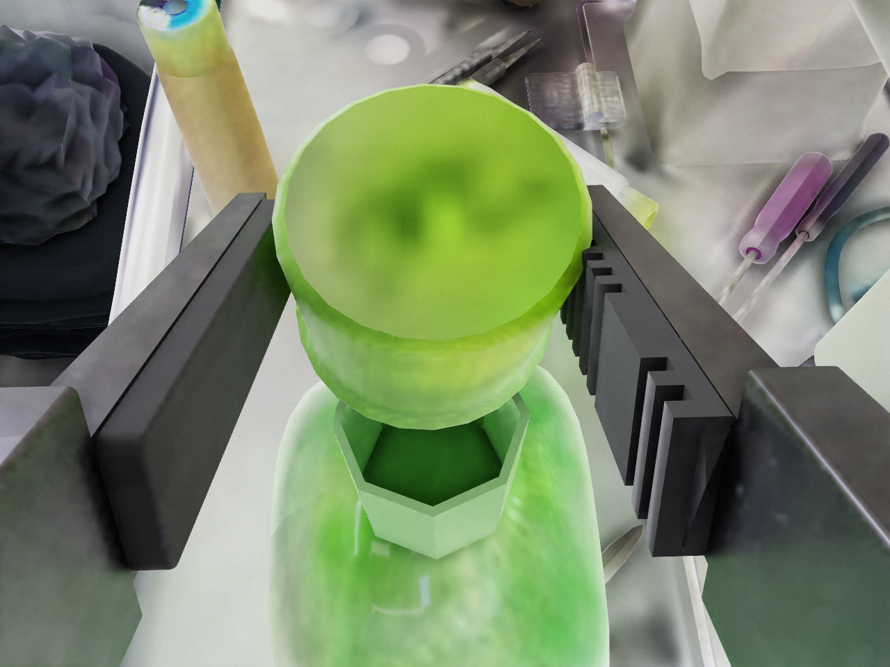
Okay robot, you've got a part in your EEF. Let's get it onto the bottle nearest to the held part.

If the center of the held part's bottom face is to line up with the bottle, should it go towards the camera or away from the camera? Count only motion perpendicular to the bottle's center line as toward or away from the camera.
Towards

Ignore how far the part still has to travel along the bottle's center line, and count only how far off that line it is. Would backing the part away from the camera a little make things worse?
Yes

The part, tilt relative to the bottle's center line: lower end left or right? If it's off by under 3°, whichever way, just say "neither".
neither

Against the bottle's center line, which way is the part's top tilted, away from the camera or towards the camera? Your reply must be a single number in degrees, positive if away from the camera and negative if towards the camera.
-9

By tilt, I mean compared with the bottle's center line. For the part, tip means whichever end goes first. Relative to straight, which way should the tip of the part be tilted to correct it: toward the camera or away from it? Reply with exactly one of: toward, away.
toward

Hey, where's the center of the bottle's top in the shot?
(430, 416)

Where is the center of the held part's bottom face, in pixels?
(424, 308)

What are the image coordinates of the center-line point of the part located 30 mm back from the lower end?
(417, 203)

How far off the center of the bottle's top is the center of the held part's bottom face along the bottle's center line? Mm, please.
12.2 mm

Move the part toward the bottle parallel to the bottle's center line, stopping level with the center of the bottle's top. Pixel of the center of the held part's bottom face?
(426, 346)
